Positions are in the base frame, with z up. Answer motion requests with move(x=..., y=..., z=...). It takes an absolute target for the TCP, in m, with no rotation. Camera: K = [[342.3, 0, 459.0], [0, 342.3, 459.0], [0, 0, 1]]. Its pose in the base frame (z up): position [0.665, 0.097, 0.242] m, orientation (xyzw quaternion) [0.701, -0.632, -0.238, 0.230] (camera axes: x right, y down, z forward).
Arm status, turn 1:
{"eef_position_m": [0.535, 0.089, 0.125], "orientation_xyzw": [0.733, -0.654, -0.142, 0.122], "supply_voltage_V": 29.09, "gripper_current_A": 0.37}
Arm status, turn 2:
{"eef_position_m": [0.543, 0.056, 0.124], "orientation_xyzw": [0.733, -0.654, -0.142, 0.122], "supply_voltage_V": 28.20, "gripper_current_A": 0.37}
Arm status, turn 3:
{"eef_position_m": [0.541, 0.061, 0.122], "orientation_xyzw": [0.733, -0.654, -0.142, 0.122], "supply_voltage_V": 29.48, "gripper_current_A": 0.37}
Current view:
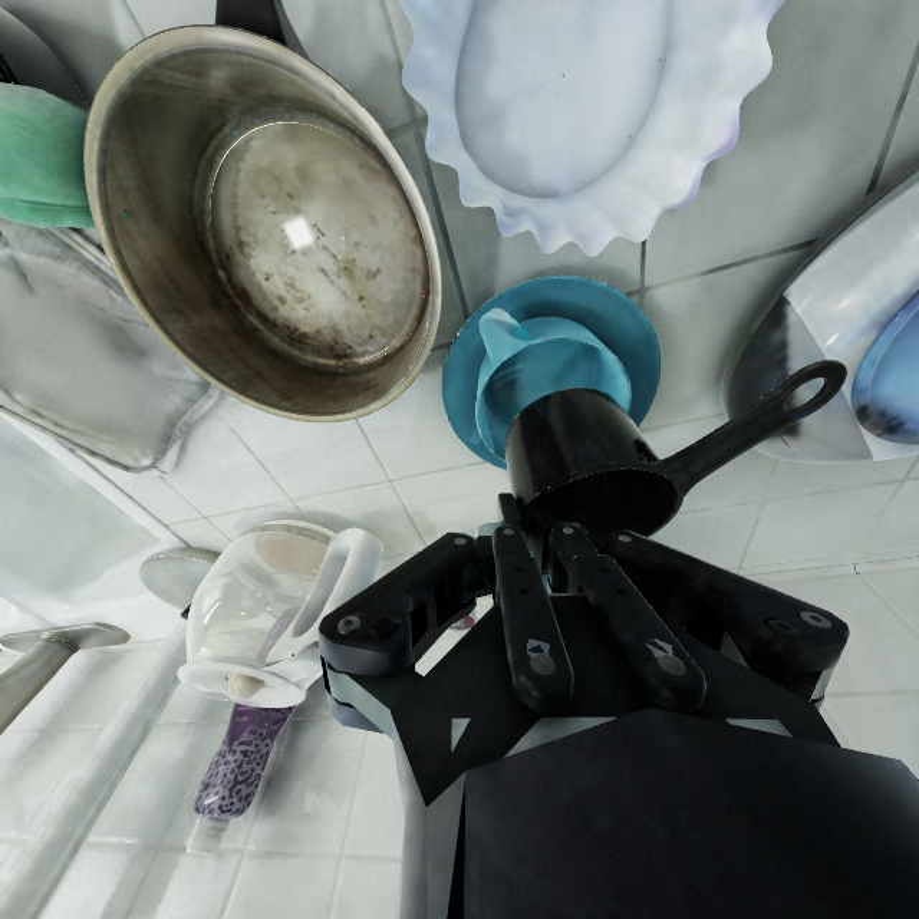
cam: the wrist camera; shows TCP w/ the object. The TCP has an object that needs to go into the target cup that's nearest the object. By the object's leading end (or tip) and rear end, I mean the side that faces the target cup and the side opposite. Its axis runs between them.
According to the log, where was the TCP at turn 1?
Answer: [0.535, 0.089, 0.125]

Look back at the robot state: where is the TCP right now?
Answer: [0.541, 0.061, 0.122]

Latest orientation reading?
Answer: [0.733, -0.654, -0.142, 0.122]

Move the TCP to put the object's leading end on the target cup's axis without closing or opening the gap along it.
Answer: move(x=0.547, y=0.066, z=0.122)
